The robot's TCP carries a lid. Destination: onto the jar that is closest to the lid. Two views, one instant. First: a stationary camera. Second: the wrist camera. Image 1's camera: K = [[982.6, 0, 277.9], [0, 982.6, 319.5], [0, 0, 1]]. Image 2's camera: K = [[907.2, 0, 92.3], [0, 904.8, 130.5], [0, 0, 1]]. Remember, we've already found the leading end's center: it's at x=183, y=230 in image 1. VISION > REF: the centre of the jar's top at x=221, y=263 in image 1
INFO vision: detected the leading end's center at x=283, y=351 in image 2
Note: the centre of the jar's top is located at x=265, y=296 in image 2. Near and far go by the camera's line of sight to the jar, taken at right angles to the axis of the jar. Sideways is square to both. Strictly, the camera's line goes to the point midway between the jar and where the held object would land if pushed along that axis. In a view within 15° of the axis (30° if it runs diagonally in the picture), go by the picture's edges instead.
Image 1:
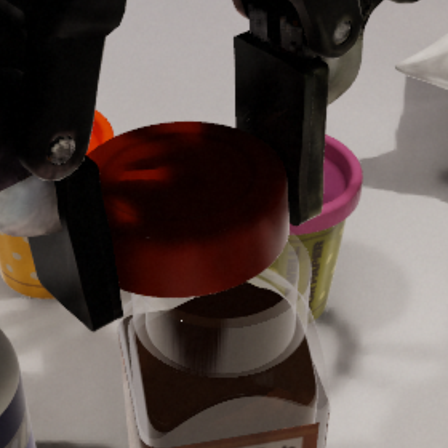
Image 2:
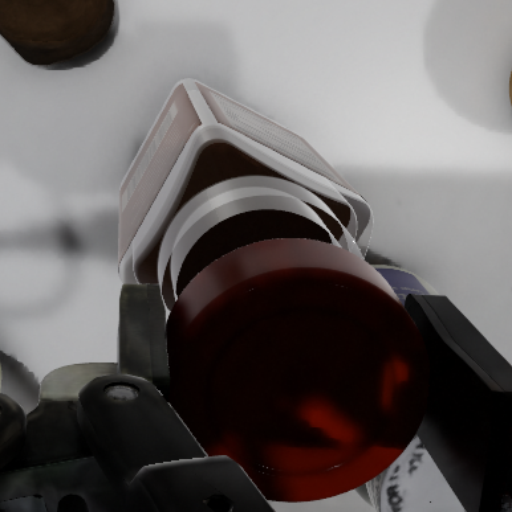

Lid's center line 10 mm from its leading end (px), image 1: x=179, y=190
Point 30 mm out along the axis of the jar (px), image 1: x=222, y=142
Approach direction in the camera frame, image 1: [-0.05, 0.72, 0.69]
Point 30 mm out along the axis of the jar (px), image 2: x=295, y=368
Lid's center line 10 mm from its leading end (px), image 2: x=295, y=380
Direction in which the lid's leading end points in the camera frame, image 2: [0.01, -0.26, 0.96]
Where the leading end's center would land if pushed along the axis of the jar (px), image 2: x=279, y=340
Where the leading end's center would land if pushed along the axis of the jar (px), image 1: x=184, y=247

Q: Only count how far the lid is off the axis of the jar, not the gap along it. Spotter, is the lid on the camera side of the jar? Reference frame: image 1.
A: No

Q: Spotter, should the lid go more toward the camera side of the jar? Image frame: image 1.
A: Yes

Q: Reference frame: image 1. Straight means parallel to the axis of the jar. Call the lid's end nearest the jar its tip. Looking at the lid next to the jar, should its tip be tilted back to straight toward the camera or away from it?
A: Its tip should be tilted back away from the camera.

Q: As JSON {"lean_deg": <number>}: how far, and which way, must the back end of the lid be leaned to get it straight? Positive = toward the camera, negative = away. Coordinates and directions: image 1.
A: {"lean_deg": 3}

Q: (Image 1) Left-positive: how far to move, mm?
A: -7.7 mm

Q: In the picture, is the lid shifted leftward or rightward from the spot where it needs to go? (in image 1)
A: It's shifted leftward.

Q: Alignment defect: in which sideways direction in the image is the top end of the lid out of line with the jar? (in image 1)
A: Left

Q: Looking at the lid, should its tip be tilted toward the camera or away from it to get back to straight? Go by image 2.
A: away

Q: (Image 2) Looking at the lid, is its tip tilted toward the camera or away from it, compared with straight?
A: toward
